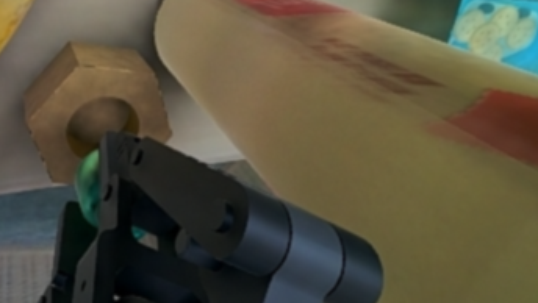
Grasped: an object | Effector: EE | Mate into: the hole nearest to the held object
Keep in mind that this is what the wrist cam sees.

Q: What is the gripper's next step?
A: Shift the object 4.6 mm right and 7.6 mm closer to the camera. Then slide it straight in.

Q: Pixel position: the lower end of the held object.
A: [109, 174]

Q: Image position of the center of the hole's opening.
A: [103, 130]

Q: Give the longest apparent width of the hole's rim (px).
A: 75

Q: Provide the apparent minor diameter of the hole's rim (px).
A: 63

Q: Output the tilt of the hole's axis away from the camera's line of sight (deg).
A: 35

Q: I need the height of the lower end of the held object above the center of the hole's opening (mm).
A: 21.4

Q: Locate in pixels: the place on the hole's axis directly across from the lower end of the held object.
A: [114, 157]

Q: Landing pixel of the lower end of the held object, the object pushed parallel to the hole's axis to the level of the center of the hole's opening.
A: [99, 146]
